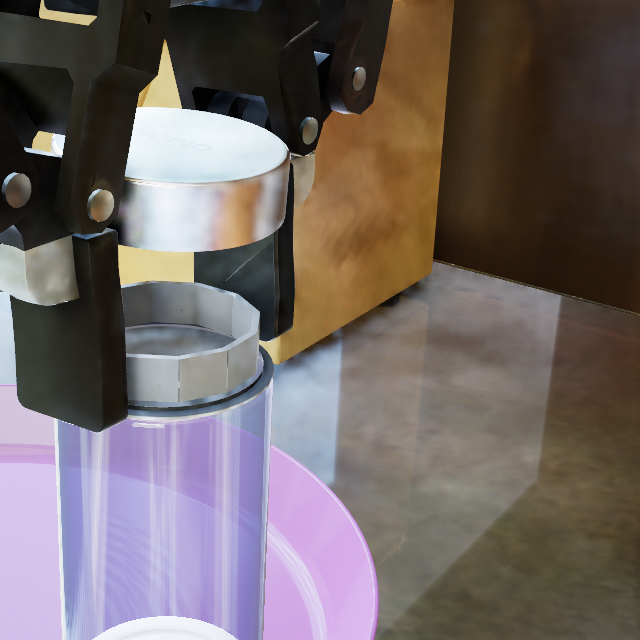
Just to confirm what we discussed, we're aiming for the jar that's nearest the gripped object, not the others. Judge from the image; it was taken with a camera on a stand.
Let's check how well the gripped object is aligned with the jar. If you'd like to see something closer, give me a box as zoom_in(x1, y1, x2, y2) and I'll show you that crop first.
zoom_in(0, 100, 360, 460)
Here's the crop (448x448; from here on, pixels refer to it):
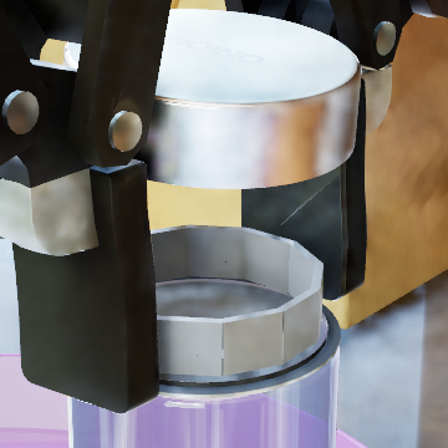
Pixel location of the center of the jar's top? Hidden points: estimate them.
[204, 270]
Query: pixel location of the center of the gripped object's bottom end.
[210, 132]
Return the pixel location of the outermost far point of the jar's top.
[204, 224]
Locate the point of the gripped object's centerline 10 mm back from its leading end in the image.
[213, 68]
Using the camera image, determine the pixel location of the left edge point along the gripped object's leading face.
[62, 124]
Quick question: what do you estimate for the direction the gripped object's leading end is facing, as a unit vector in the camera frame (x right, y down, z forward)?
[-0.10, 0.90, 0.43]
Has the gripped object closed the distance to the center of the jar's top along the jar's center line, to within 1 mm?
no
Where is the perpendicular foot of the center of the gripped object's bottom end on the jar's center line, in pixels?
[204, 132]
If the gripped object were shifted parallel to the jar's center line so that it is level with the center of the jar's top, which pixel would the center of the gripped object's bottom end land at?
[209, 270]
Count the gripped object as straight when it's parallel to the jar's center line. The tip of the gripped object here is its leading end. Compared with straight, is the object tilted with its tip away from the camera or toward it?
It's tilted with its tip away from the camera.
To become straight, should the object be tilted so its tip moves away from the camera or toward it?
It should be tilted so its tip moves toward the camera.
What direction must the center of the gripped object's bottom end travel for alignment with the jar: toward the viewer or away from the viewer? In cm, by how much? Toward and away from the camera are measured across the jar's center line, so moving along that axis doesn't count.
0.0 cm
